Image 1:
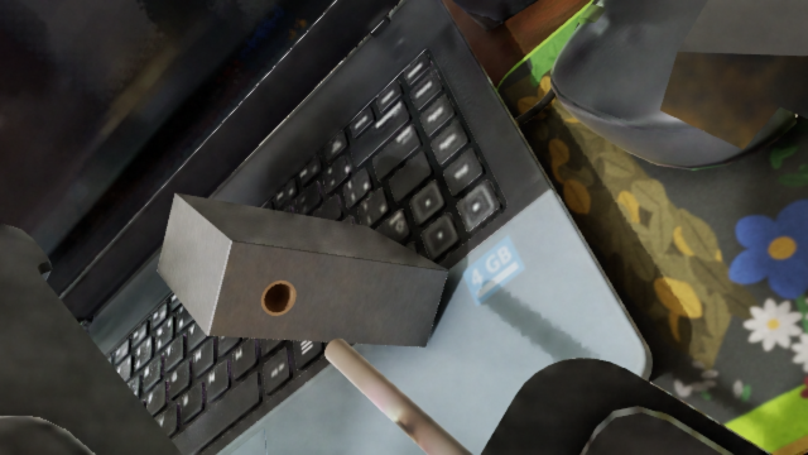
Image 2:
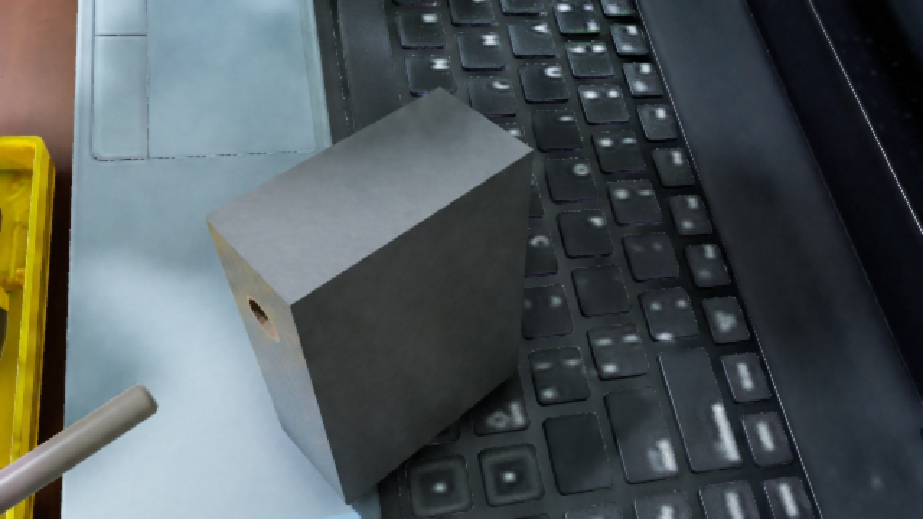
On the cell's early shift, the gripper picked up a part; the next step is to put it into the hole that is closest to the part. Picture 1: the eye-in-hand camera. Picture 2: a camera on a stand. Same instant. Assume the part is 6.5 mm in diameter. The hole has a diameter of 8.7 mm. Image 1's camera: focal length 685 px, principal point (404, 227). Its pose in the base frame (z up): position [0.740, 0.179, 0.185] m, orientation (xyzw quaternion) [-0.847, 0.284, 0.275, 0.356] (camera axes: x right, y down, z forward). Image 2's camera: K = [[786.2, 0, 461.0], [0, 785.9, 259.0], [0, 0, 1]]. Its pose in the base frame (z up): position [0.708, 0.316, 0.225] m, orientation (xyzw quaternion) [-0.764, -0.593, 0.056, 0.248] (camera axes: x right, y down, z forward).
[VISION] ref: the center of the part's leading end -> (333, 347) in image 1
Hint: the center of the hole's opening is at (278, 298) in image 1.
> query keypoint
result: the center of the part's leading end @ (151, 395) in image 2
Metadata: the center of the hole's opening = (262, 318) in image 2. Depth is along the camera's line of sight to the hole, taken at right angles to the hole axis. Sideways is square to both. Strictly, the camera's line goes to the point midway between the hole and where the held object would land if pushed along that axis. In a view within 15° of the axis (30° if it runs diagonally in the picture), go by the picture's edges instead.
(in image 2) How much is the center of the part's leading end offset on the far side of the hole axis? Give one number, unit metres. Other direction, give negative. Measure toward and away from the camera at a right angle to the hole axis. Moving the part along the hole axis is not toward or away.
+0.0087

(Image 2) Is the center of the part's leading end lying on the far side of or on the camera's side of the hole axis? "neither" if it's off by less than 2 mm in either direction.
far side

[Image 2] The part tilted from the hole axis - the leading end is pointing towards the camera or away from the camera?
towards

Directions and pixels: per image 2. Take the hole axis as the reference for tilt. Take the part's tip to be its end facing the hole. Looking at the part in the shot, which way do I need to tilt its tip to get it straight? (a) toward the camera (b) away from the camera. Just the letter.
b
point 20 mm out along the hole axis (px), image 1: (308, 325)
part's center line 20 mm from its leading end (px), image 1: (376, 386)
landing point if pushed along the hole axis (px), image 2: (257, 327)
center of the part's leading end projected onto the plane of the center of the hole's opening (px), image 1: (297, 315)
